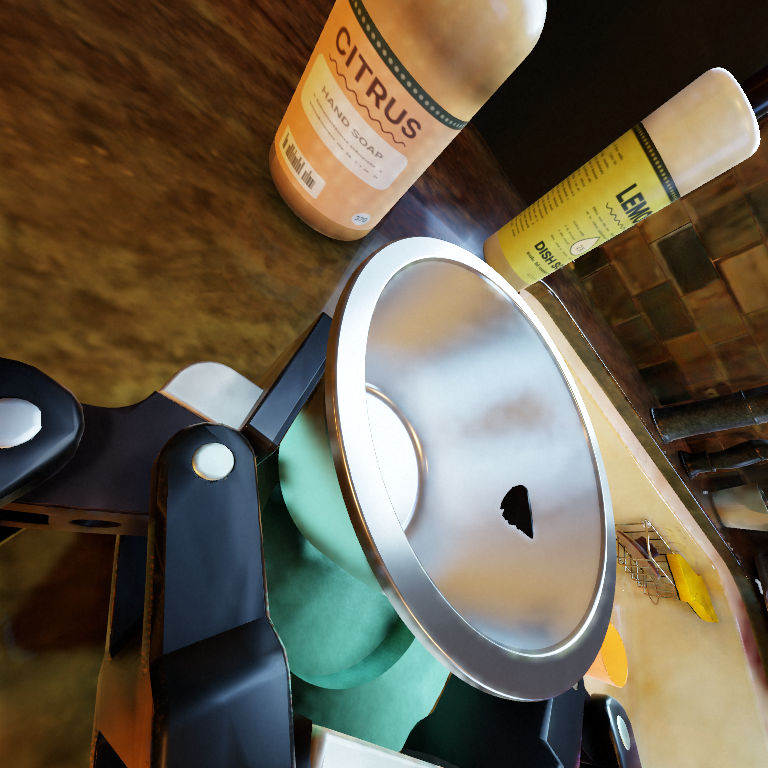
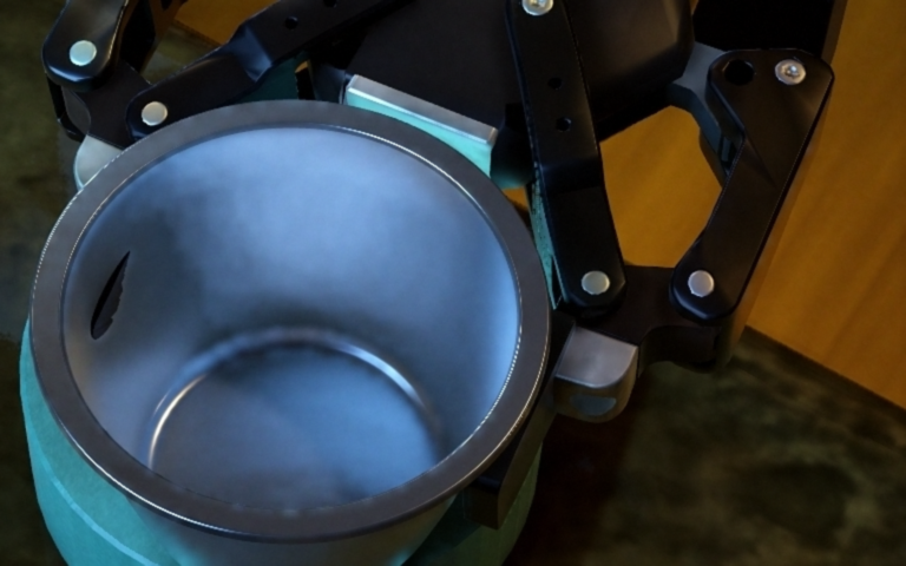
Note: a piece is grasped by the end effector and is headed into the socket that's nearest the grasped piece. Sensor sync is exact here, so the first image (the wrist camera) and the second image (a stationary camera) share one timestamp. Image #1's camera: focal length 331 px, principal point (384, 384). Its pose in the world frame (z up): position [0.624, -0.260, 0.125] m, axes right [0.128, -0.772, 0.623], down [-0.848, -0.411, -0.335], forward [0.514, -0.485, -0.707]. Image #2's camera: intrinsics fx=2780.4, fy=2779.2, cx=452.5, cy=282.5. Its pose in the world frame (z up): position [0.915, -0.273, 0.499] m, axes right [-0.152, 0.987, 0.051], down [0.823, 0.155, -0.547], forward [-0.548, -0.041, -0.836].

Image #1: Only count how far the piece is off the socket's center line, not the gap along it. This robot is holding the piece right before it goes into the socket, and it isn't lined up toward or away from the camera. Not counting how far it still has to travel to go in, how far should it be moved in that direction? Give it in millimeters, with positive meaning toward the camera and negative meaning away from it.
+3 mm

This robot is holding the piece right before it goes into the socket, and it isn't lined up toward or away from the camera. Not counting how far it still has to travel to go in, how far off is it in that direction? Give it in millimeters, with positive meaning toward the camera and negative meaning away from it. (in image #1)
-3 mm

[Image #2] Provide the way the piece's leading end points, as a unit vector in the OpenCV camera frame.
[-0.05, 0.55, 0.84]

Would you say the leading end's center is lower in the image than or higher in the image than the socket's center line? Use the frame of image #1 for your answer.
higher

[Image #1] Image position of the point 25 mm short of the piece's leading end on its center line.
(411, 449)

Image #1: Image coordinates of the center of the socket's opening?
(361, 546)

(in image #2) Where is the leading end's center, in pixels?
(292, 469)

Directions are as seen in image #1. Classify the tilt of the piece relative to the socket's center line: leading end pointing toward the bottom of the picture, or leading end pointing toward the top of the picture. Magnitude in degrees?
0°

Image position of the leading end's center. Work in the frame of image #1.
(361, 463)

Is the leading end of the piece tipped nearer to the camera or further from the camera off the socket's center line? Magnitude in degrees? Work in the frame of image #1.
0°

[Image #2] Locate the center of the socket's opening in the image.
(287, 359)

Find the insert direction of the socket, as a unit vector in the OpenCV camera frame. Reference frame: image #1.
[-0.62, 0.33, 0.71]

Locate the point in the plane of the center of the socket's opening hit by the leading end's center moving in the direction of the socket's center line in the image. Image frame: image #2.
(292, 470)

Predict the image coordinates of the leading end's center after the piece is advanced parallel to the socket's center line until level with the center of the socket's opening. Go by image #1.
(360, 464)

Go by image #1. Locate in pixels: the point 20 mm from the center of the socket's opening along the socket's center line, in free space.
(404, 546)

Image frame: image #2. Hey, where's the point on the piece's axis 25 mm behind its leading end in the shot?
(291, 402)

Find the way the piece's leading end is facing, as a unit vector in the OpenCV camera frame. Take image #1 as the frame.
[-0.63, 0.33, 0.70]
